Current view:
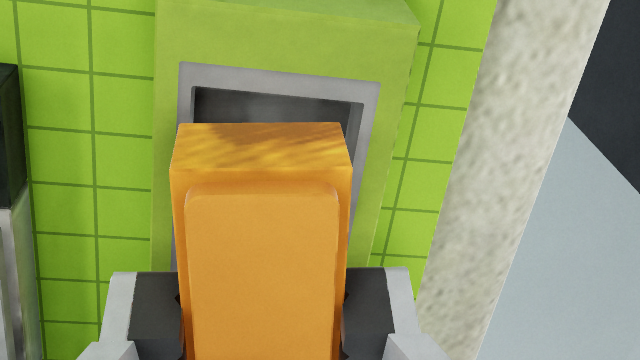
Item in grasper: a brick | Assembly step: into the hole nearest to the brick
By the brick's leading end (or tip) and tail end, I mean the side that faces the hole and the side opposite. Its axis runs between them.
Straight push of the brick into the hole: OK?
No. Roll the brick 6° clockwise, as seen from its tail end. Then push it straight in.
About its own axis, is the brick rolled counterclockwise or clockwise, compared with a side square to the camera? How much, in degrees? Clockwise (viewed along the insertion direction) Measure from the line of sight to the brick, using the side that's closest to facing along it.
Clockwise, 1°
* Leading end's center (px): (261, 253)
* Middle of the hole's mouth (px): (263, 229)
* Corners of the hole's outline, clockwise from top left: (191, 85), (364, 103), (318, 341), (178, 334)
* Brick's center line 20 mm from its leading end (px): (263, 314)
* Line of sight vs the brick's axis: 36°
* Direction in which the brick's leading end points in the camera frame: [-0.09, -0.49, 0.86]
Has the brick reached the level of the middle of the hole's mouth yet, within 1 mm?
No
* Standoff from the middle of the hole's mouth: 9.7 mm
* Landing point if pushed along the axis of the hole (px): (261, 228)
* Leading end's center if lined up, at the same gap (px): (263, 254)
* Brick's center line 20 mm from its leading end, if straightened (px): (262, 315)
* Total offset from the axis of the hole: 0.4 mm
